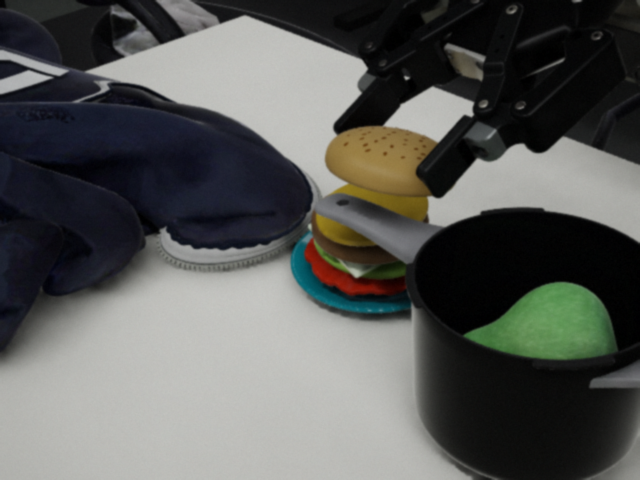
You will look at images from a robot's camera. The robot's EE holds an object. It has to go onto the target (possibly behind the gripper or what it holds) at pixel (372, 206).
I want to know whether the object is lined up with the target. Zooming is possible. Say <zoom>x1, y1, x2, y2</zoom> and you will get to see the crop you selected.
<zoom>210, 60, 550, 400</zoom>
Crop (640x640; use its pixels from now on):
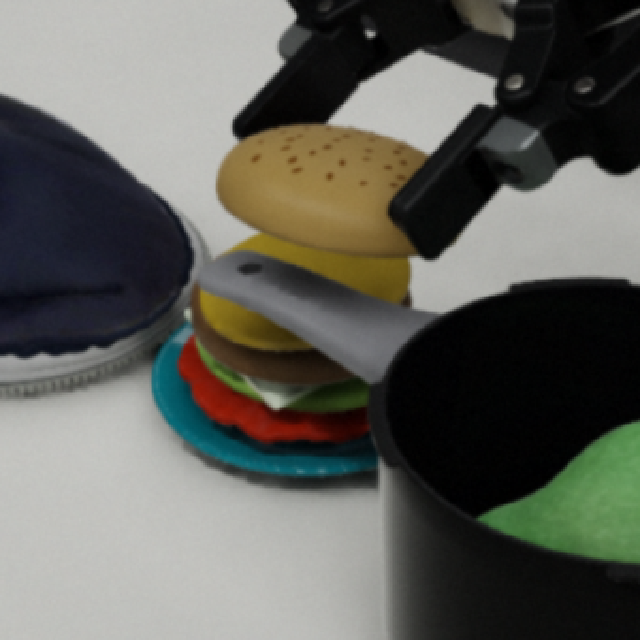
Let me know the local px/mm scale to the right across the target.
3.2
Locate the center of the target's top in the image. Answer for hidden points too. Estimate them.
x=306, y=275
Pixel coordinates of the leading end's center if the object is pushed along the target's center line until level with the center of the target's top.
x=335, y=356
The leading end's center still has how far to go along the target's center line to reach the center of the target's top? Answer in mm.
47.8 mm
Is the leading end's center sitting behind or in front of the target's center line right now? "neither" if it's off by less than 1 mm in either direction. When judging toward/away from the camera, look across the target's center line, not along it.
In front
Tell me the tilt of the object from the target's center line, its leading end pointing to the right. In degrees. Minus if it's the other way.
-9
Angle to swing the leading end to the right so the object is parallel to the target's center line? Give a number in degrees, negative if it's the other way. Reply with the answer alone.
9
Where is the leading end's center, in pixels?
x=338, y=213
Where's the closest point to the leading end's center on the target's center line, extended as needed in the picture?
x=307, y=137
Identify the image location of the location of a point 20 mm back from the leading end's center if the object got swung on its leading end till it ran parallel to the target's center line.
x=339, y=148
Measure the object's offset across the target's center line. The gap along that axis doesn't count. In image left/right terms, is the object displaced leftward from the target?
No
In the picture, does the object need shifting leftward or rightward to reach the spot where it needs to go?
It needs shifting leftward.
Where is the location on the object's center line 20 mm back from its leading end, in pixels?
x=351, y=143
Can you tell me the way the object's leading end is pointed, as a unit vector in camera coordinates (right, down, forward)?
[-0.14, 0.90, 0.41]
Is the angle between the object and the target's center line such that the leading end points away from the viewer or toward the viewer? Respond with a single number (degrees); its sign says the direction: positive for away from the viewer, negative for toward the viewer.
-12
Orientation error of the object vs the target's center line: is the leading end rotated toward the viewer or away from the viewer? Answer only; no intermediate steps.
Toward
